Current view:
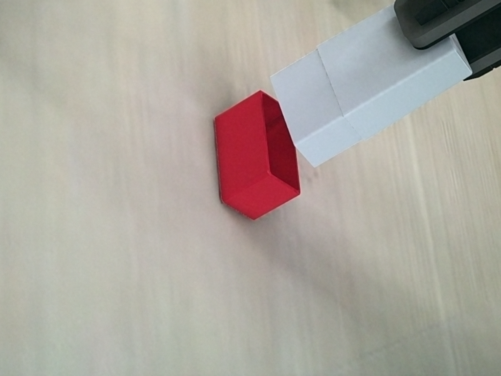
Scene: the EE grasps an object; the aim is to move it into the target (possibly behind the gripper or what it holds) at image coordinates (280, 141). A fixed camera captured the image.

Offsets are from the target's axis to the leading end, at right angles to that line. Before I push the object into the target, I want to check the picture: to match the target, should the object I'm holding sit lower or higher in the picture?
lower

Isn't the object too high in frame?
Yes

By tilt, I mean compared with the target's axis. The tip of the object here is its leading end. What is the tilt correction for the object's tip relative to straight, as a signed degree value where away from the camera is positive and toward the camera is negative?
+17°

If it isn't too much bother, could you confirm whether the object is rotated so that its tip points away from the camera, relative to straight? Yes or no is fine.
No

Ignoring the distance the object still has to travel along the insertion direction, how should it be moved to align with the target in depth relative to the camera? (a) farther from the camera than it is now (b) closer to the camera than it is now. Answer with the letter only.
a
